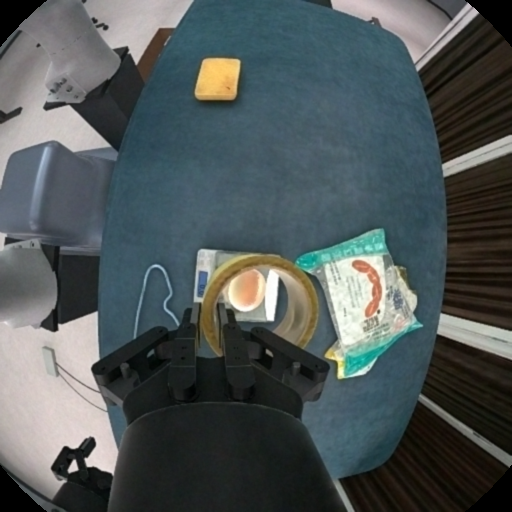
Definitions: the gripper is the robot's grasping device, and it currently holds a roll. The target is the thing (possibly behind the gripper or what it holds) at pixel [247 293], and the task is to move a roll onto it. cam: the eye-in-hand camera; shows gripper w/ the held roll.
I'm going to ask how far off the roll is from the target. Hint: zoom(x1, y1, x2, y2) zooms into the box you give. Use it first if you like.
zoom(180, 210, 350, 380)
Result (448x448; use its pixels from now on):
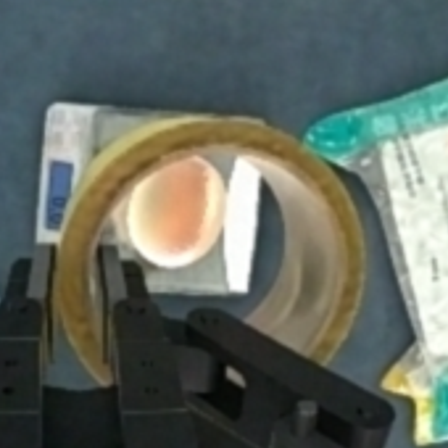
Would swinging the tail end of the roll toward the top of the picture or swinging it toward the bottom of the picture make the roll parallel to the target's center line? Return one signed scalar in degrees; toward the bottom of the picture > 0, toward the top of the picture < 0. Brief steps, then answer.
Leading end at (189, 245)
50 mm back along its center line: (218, 279)
If it were straight, that would be at (200, 274)
The difference has a component of 5.7 px toward the bottom of the picture
At about 3.03 px/mm, that's 5.7 / 3.03 = 1.9 mm
Its tail end leans asin(1.9 / 50) = 2° that way, so its leading end points toward the top of the picture
So: -2
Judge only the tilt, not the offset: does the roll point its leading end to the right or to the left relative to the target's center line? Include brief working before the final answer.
Leading end at (189, 245)
50 mm back along its center line: (218, 279)
If it were straight, that would be at (200, 274)
The difference has a component of 18.6 px to the right
At about 3.14 px/mm, that's 18.6 / 3.14 = 5.9 mm
Its tail end leans asin(5.9 / 50) = 7° that way, so its leading end points to the left
So: Left
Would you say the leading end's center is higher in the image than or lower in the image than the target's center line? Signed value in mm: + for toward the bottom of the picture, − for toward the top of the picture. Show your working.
Leading end at (189, 245), target at (179, 219)
Gap along the axis ≈ 50.7 mm
Pushed straight on, it lands at (181, 226)
Its miss has a component of 6.8 px toward the bottom of the picture
Scale that way ≈ 2.05 px/mm
Offset = 6.8 / 2.05 = 3.3 mm
So: +3.3
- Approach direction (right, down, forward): [-0.09, 0.02, 1.00]
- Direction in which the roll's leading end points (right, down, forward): [-0.21, -0.02, 0.98]
